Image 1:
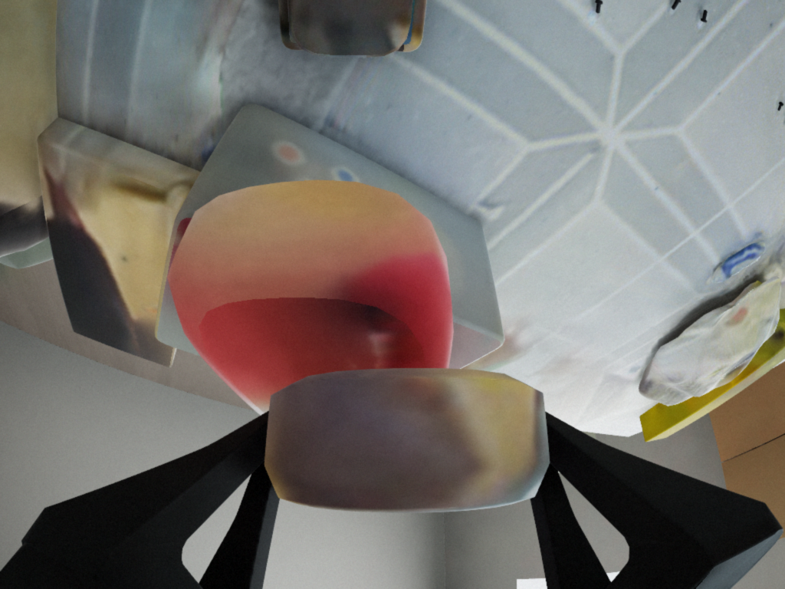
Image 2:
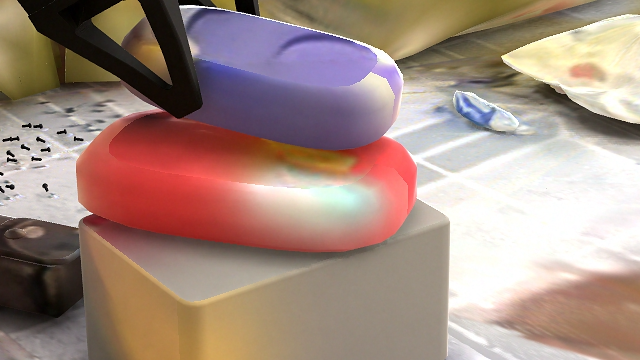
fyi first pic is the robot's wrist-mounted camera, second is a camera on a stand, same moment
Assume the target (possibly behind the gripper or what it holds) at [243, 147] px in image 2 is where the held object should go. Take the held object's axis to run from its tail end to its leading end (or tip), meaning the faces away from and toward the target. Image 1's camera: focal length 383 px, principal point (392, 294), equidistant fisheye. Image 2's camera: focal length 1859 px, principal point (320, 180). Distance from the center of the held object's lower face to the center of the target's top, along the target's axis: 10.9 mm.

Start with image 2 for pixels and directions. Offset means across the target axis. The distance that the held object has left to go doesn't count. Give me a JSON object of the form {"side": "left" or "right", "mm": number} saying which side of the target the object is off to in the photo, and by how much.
{"side": "right", "mm": 6.5}
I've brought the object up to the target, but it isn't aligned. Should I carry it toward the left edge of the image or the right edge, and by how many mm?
The left edge, 6.5 mm
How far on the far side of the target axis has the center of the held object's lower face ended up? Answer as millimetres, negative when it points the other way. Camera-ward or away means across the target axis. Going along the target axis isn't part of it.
27.1
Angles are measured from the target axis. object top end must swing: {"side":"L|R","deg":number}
{"side":"L","deg":7}
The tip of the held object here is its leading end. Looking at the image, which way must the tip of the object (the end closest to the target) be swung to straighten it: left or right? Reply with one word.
right
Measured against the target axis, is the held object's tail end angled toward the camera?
Yes
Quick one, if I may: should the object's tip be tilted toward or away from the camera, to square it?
Toward
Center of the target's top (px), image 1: (329, 395)
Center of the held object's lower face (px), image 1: (404, 420)
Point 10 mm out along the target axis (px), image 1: (327, 420)
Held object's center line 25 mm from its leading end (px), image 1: (404, 492)
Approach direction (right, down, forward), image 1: [0.00, -0.81, 0.59]
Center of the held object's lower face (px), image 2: (256, 102)
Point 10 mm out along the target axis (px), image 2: (242, 127)
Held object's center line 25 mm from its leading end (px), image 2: (261, 52)
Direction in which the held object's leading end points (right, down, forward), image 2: [-0.10, 0.88, 0.47]
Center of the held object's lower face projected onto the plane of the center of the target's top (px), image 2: (256, 123)
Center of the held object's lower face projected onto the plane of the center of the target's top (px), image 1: (404, 391)
